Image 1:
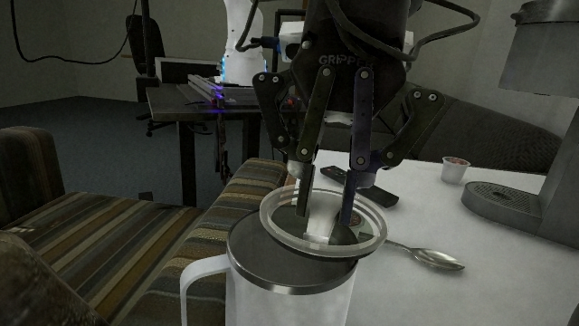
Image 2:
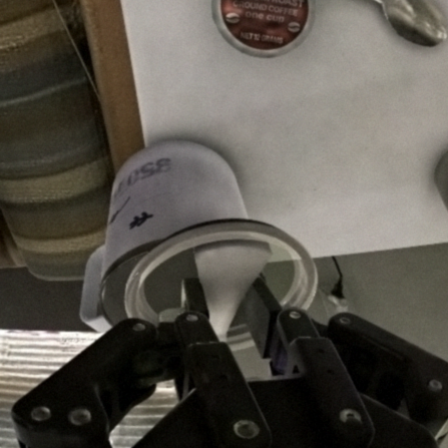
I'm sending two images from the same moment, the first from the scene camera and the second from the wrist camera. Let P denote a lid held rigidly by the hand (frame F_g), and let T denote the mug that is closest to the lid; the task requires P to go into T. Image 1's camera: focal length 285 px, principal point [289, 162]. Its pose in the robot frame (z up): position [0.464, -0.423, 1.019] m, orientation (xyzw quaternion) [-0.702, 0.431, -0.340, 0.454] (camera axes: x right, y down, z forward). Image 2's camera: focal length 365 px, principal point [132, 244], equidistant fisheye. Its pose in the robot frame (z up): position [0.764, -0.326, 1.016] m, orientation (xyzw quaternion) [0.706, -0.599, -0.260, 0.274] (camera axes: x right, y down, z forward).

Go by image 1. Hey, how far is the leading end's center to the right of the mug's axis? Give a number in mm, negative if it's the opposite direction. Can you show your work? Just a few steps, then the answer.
Leading end at [321, 223], mug at [293, 236]
Gap along the axis ≈ 2.6 mm
Pushed straight in, it lands at [321, 226]
Its miss has a component of 25.6 px to the right
Scale that way ≈ 1.44 px/mm
Offset = 25.6 / 1.44 = 17.8 mm
Answer: 17.8
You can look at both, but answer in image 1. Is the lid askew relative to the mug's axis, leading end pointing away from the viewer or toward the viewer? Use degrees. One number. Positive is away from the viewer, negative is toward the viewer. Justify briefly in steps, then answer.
Leading end at [321, 223]
10 mm back along its center line: [323, 211]
If it were straight, that would be at [323, 211]
The difference has a component of 0.1 px away from the viewer
At about 0.71 px/mm, that's 0.1 / 0.71 = 0.1 mm
Its back end leans asin(0.1 / 10) = 1° that way, so its leading end points toward the viewer
Answer: -1
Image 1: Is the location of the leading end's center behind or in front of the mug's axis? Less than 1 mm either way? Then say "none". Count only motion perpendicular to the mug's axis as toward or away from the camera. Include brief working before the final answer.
Image 1: leading end at [321, 223], mug at [293, 236]
Image 2: leading end at [220, 286], mug at [183, 305]
Let g be the gap along the axis, d the offset away from image 1's camera, and s the offset to the right in image 1
s ≈ 17.8 mm
In image 1 it looks 11.6 mm out along the axis: 0.82 g + 0.58 d - 0.03 s = 11.6
In image 2 it looks -8.0 mm out along the axis: 0.81 g - 0.59 d + 0.01 s = -8.0
Solving: g = 2.5 mm, d = 17.3 mm
Answer: behind
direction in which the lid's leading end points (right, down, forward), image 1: [-0.09, 0.93, 0.34]
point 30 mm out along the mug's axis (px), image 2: [186, 357]
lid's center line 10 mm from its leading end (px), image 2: [223, 303]
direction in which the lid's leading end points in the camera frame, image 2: [0.03, -0.69, 0.73]
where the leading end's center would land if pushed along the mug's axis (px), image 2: [219, 282]
